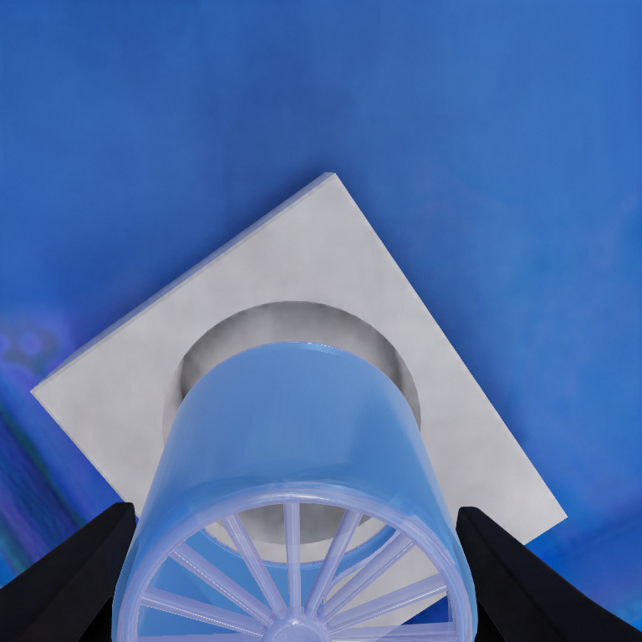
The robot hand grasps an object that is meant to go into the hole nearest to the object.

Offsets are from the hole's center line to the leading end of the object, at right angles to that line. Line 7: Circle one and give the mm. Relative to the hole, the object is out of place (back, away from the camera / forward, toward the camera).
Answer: Back, away from the camera, 3 mm

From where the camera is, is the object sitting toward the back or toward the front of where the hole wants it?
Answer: back

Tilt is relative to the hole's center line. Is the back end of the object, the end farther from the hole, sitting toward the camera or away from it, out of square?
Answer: Away from it
